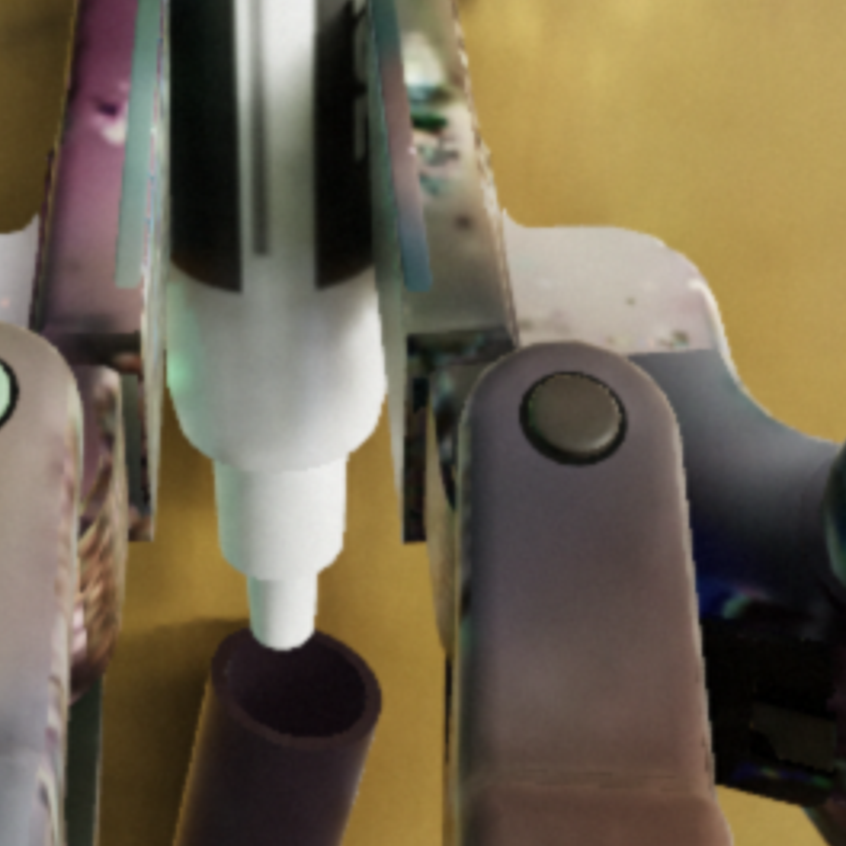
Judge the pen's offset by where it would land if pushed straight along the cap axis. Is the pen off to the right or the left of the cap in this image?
The left

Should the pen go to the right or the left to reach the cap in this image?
The right

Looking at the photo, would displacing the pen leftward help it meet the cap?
No

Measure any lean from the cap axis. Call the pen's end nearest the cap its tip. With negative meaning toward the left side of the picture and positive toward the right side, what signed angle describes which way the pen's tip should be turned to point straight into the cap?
-12.2°

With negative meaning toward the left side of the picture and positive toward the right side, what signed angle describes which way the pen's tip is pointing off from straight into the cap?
+12.2°

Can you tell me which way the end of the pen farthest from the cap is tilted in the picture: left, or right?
Left

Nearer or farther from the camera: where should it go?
farther

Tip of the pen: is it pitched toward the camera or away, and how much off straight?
Away, 5.9°

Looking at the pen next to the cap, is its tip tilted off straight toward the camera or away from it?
Its tip is tilted off away from the camera.
